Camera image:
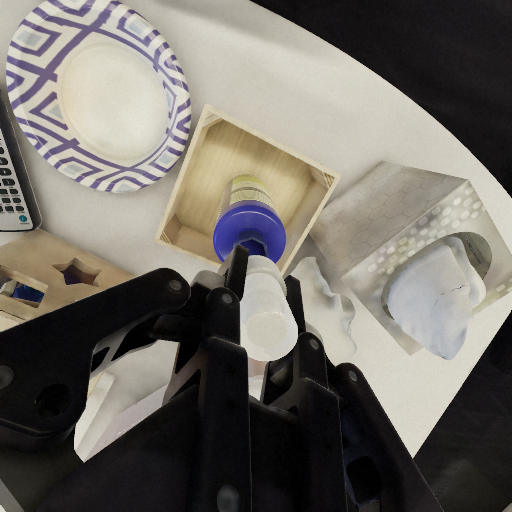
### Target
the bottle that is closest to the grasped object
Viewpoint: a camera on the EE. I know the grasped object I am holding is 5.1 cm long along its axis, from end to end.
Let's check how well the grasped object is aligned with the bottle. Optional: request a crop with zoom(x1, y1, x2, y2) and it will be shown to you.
zoom(140, 210, 310, 380)
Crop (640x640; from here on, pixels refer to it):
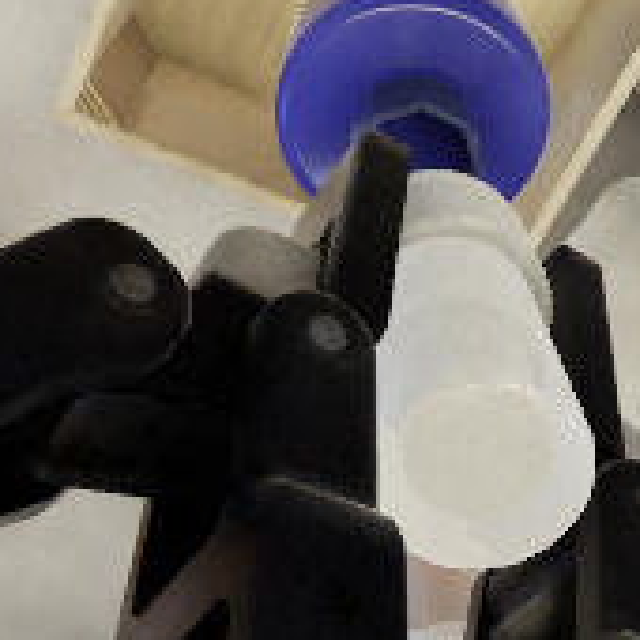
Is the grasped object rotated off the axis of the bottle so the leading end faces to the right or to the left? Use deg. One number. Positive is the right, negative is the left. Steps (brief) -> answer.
Leading end at (430, 264)
50 mm back along its center line: (483, 472)
If it were straight, that would be at (455, 517)
The difference has a component of 31.3 px to the right
At about 10.46 px/mm, that's 31.3 / 10.46 = 3.0 mm
Its rear end leans asin(3.0 / 50) = 3° that way, so its leading end points to the left
Answer: -3
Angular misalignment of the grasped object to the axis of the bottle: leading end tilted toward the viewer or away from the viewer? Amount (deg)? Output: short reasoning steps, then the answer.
If it were straight, the grasped object would be seen about 29° from end-on
It's seen about 24° from end-on
Its rear end leans 29 - 24 = 5° toward the viewer, so its leading end points away from the viewer
Answer: 5 degrees away
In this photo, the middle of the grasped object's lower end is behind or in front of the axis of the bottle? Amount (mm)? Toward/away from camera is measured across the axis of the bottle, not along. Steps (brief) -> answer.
Leading end at (430, 264), bottle at (417, 164)
Gap along the axis ≈ 33.9 mm
Pushed straight on, it lands at (420, 165)
Its miss has a component of 1.7 px away from the viewer
Scale that way ≈ 5.49 px/mm
Offset = 1.7 / 5.49 = 0.3 mm
Answer: 0.3 mm behind
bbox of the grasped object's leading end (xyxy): [329, 169, 528, 354]
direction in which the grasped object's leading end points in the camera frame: [-0.11, -0.32, 0.94]
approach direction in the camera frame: [-0.05, -0.41, 0.91]
